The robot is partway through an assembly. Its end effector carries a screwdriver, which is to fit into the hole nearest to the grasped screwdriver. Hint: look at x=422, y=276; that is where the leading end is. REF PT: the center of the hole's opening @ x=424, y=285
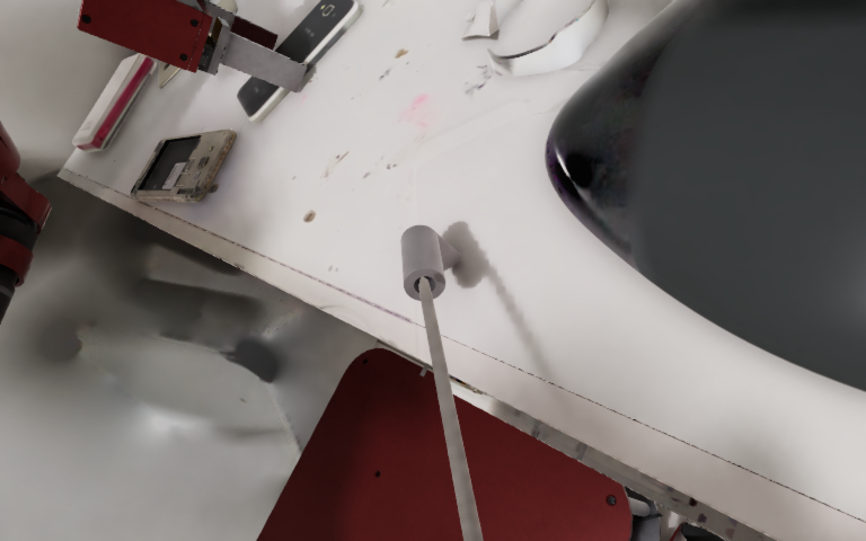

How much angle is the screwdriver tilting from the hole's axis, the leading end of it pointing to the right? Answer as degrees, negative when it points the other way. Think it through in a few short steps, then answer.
Leading end at x=422, y=276
50 mm back along its center line: x=440, y=371
If it were straight, that would be at x=433, y=366
The difference has a component of 7.1 px to the right
At about 2.99 px/mm, that's 7.1 / 2.99 = 2.4 mm
Its back end leans asin(2.4 / 50) = 3° that way, so its leading end points to the left
Final answer: -3
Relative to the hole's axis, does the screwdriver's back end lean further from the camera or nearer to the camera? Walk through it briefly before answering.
Leading end at x=422, y=276
50 mm back along its center line: x=440, y=371
If it were straight, that would be at x=433, y=366
The difference has a component of 5.9 px further from the camera
At about 2.04 px/mm, that's 5.9 / 2.04 = 2.9 mm
Its back end leans asin(2.9 / 50) = 3° that way, so its leading end points nearer to the camera
Final answer: further
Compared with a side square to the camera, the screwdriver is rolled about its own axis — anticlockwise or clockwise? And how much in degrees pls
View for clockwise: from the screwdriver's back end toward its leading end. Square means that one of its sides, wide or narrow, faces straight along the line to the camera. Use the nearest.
Hard to tell from this view: somewhere between 44 degrees clockwise and 14 degrees clockwise. I'd look again from closer, or from another side.
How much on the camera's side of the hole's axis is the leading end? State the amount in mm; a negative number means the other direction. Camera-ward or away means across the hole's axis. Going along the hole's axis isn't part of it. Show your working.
Leading end at x=422, y=276, hole at x=424, y=285
Gap along the axis ≈ 5.8 mm
Pushed straight in, it lands at x=421, y=268
Its miss has a component of 17.0 px nearer to the camera
Scale that way ≈ 1.85 px/mm
Offset = 17.0 / 1.85 = 9.2 mm
Final answer: 9.2
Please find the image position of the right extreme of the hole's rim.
x=435, y=283
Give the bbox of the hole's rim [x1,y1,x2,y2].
[413, 276, 435, 293]
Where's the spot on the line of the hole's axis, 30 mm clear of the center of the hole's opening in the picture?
x=430, y=333
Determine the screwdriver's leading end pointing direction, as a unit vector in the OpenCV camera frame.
[-0.14, -0.63, 0.76]
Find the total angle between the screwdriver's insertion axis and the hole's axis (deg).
4
